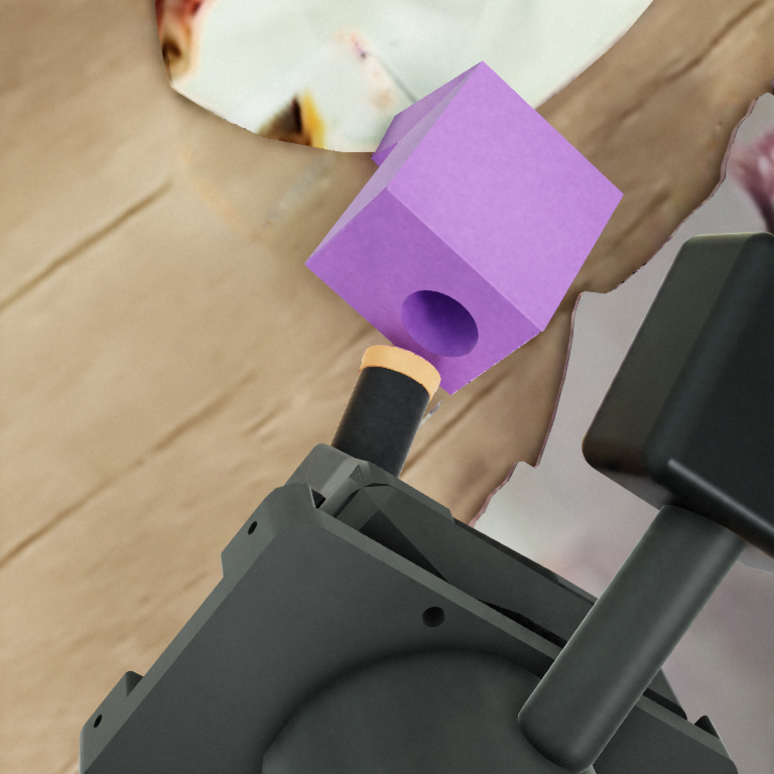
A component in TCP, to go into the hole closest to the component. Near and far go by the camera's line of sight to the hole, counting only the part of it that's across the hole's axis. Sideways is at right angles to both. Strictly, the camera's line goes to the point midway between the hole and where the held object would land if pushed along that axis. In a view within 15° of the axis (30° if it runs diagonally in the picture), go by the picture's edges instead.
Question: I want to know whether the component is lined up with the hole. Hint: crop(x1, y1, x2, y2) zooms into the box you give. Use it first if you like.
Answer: crop(310, 180, 600, 470)
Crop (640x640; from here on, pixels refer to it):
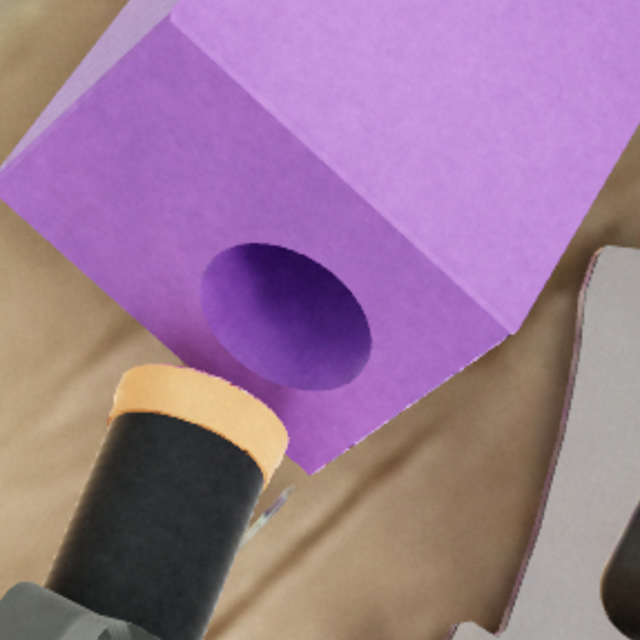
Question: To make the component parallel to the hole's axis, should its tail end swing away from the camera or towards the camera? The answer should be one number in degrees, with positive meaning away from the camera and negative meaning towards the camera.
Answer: -17
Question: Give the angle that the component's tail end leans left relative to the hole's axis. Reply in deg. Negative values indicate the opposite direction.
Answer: -10
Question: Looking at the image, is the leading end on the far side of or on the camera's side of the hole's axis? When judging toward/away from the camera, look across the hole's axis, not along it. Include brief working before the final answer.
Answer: Leading end at (205, 407), hole at (284, 318)
Gap along the axis ≈ 5.6 mm
Pushed straight in, it lands at (228, 374)
Its miss has a component of 78.2 px away from the camera
Scale that way ≈ 6.28 px/mm
Offset = 78.2 / 6.28 = 12.5 mm
Answer: Far side
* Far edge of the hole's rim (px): (250, 370)
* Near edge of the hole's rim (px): (320, 264)
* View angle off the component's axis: 67°
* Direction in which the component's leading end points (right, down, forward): [0.35, -0.86, 0.37]
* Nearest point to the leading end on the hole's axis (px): (262, 352)
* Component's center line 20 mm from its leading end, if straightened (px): (123, 532)
